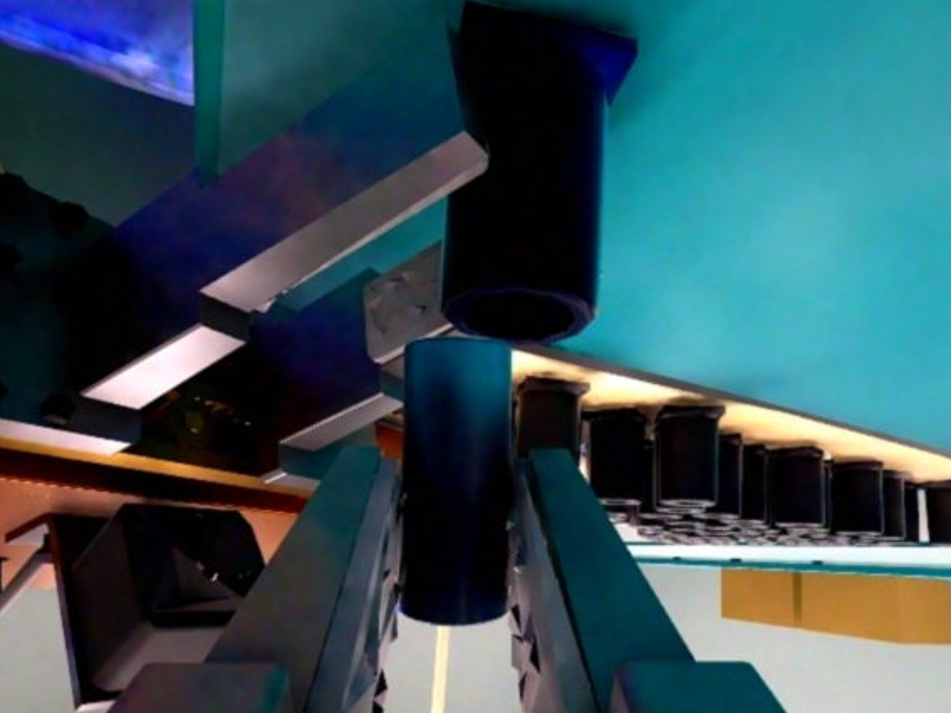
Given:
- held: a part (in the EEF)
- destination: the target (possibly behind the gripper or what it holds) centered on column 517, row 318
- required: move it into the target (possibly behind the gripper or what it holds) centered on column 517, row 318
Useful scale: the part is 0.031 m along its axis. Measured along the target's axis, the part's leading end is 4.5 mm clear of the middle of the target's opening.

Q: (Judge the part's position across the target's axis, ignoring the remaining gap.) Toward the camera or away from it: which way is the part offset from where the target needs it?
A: Toward

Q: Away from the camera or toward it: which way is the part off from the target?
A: toward

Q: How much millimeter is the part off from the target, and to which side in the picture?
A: 6.7 mm to the left

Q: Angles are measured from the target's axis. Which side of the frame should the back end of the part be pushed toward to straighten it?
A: Left

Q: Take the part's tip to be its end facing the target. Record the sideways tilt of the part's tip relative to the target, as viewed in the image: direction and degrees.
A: Left, 3.1°

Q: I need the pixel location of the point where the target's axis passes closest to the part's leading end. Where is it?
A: [515, 354]

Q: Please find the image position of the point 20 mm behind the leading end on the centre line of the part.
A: [455, 517]

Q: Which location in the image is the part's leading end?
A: [458, 345]

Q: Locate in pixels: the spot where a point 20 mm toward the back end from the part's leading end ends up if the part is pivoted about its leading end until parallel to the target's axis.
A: [445, 517]

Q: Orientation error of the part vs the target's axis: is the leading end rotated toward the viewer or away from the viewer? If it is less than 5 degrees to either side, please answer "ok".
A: toward

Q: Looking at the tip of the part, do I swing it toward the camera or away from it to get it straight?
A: Away

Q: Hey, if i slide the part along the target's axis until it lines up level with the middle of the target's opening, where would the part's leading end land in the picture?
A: [461, 309]
